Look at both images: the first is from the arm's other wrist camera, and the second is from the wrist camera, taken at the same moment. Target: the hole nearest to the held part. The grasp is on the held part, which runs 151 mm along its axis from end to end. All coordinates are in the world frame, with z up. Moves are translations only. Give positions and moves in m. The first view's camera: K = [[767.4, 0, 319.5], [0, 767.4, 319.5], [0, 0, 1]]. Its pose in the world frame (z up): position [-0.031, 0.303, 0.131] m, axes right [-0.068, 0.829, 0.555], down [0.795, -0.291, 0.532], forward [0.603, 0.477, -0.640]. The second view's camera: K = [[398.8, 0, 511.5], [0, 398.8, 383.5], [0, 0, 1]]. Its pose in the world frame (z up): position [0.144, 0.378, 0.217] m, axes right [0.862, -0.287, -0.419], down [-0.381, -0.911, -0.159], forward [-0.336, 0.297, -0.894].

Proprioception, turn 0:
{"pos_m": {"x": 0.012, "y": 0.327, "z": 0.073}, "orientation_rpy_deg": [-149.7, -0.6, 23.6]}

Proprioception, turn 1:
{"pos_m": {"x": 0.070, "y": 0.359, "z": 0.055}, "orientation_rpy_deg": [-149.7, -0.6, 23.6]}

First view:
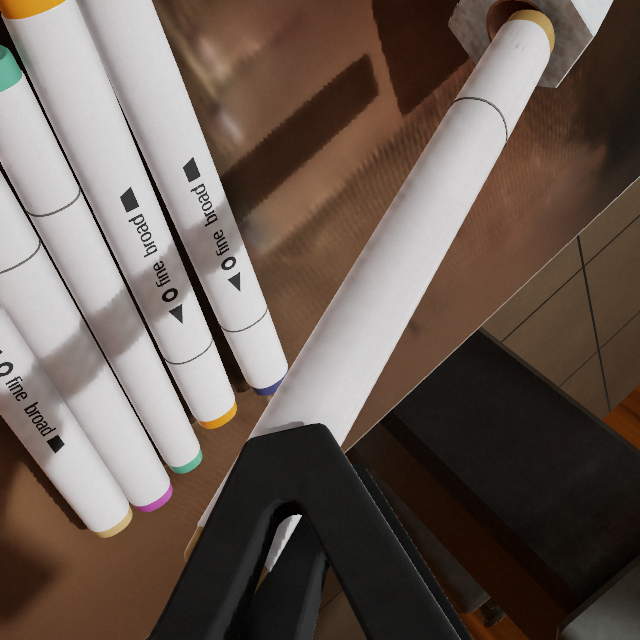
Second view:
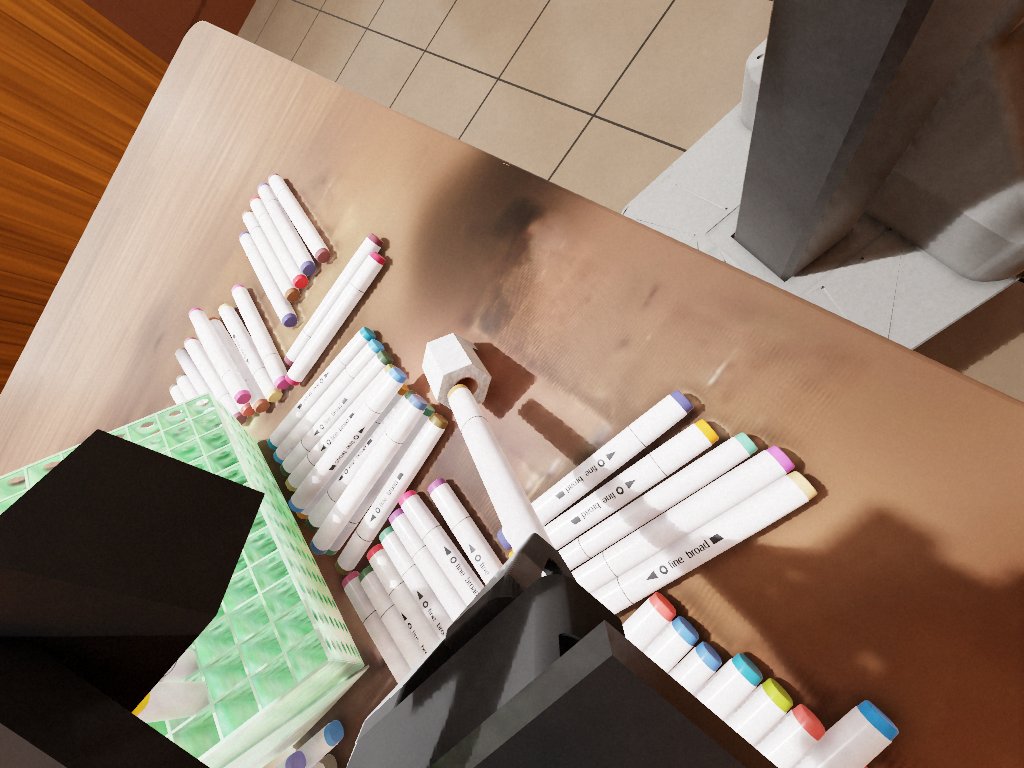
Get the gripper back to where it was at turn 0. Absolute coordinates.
{"x": 0.012, "y": 0.327, "z": 0.073}

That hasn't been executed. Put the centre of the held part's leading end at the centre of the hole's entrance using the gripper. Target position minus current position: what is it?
{"x": 0.002, "y": 0.003, "z": -0.007}

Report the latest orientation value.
[-149.7, -0.6, 23.6]
